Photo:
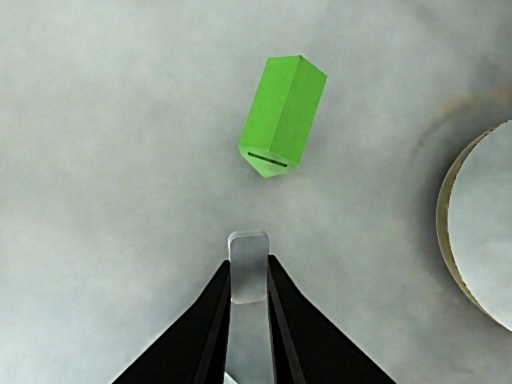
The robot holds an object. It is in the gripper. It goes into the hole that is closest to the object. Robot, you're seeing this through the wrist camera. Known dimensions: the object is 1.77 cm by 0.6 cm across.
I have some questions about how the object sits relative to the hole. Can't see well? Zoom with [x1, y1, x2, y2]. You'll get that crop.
[110, 110, 380, 380]
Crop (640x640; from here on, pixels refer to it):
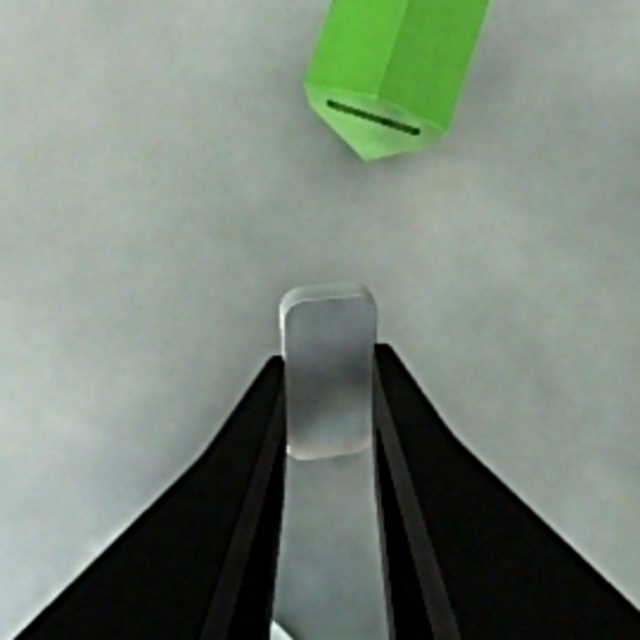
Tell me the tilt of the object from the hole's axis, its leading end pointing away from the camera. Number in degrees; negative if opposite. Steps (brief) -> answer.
If it were straight, the object would be seen about 96° from end-on
It's seen about 119° from end-on
Its back end leans 119 - 96 = 23° away from the camera, so its leading end points towards the camera
=> -23
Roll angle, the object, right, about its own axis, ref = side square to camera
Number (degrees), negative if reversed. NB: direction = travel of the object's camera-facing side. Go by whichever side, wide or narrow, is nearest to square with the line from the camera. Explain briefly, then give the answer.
Across its leading end, its midline runs from [285, 293] to [370, 286]
Square to the camera, that would run from [285, 290] to [371, 289]
So it's rolled about 9° right
=> 9
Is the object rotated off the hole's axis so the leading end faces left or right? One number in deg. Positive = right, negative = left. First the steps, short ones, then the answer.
Leading end at [328, 290]
30 mm back along its center line: [329, 422]
If it were straight, that would be at [275, 448]
The difference has a component of 45.2 px right
At about 5.24 px/mm, that's 45.2 / 5.24 = 8.6 mm
Its back end leans asin(8.6 / 30) = 17° that way, so its leading end points left
=> -17
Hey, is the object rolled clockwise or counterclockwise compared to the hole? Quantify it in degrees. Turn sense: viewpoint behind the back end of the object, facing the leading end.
16° clockwise
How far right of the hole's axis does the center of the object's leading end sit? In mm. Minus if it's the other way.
2.3
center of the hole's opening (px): [372, 118]
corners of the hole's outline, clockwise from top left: [325, 98], [421, 129], [417, 136], [327, 106]
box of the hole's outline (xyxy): [325, 98, 421, 136]
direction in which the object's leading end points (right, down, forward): [0.01, -0.95, -0.32]
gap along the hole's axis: 33.0 mm
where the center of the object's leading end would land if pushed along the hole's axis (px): [384, 121]
